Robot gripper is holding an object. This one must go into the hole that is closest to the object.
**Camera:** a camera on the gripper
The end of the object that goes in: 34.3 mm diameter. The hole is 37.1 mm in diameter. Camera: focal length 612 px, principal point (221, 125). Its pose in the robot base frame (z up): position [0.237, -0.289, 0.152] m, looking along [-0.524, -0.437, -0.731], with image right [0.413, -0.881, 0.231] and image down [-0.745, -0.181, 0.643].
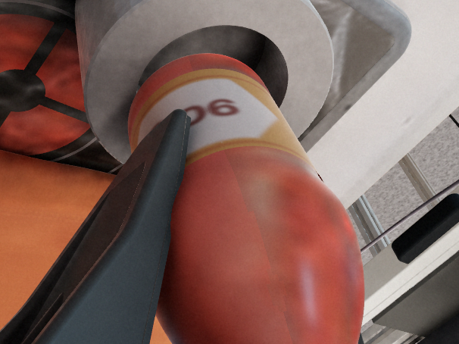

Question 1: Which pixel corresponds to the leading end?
(200, 117)

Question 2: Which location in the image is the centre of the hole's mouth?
(214, 93)

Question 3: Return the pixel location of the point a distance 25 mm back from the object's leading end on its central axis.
(220, 175)

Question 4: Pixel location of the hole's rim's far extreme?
(231, 145)

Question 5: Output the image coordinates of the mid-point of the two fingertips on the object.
(244, 172)

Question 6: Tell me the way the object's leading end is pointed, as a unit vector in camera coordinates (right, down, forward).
[-0.19, -0.47, 0.86]

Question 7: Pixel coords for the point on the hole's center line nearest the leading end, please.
(217, 102)

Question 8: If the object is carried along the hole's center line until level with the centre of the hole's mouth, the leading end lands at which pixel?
(197, 108)

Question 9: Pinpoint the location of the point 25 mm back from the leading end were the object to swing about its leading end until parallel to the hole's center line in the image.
(225, 194)

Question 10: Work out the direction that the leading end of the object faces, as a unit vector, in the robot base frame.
[-0.18, -0.12, -0.98]

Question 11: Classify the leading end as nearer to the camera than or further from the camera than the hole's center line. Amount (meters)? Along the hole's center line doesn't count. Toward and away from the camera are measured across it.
0.003 m further

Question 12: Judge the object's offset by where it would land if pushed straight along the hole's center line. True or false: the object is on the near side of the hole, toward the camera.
False

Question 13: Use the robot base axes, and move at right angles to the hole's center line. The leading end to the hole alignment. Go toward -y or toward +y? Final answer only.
-y

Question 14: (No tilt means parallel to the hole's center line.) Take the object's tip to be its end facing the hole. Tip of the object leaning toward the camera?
No

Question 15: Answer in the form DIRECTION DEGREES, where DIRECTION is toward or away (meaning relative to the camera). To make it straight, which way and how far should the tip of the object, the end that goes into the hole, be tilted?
toward 13

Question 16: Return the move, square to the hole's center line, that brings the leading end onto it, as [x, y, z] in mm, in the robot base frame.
[5.3, -2.1, 0.0]

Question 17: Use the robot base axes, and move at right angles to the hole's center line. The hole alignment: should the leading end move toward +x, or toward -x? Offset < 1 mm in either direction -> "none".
+x
